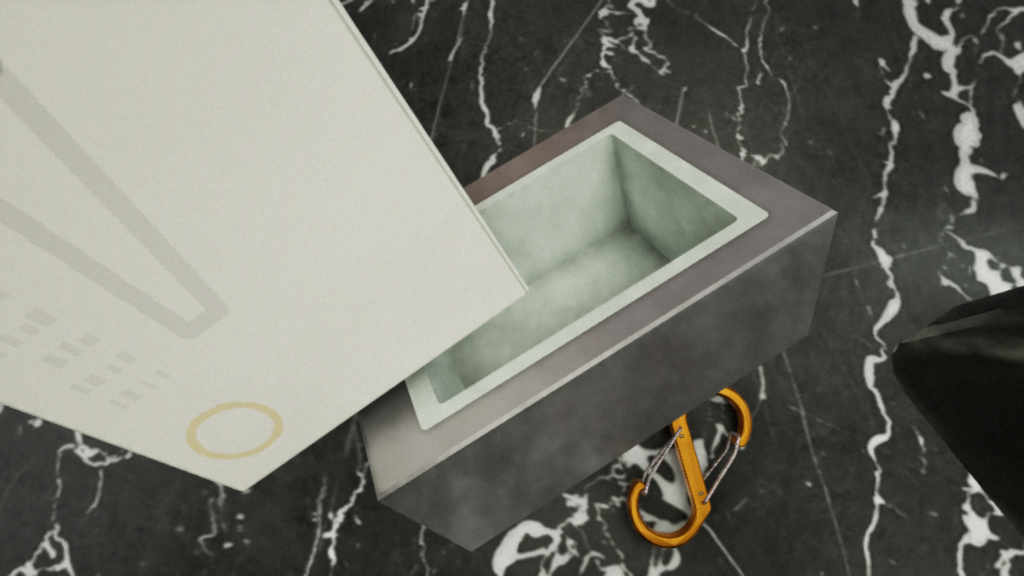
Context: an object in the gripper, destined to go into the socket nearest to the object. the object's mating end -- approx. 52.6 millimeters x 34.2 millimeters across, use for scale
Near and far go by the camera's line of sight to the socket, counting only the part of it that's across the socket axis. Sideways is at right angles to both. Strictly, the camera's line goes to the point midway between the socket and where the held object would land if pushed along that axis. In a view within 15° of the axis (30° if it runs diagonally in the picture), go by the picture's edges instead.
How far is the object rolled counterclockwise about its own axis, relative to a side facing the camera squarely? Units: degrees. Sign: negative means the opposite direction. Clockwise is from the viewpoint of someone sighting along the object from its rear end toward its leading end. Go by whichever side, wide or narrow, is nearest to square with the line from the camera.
-21
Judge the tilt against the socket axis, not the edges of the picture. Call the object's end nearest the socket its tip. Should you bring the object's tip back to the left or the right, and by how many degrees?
The left, 5°
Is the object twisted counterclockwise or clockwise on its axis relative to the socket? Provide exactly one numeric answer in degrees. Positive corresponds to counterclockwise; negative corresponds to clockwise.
0
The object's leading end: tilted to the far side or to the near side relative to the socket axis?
Near side
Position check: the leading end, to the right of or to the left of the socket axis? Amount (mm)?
Left, 32.8 mm
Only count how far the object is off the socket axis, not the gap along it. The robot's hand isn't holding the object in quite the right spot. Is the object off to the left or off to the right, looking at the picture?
It's off to the left.
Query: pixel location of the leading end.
(368, 322)
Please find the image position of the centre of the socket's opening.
(539, 246)
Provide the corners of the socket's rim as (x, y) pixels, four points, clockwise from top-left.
(384, 267), (610, 133), (740, 219), (439, 405)
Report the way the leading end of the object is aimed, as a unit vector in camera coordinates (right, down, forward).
[0.42, 0.59, 0.69]
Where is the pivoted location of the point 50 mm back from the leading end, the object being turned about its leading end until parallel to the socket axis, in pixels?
(91, 35)
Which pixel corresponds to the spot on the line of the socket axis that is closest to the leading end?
(533, 231)
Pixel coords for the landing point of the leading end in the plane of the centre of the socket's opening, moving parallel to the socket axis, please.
(380, 334)
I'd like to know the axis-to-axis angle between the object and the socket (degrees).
6°
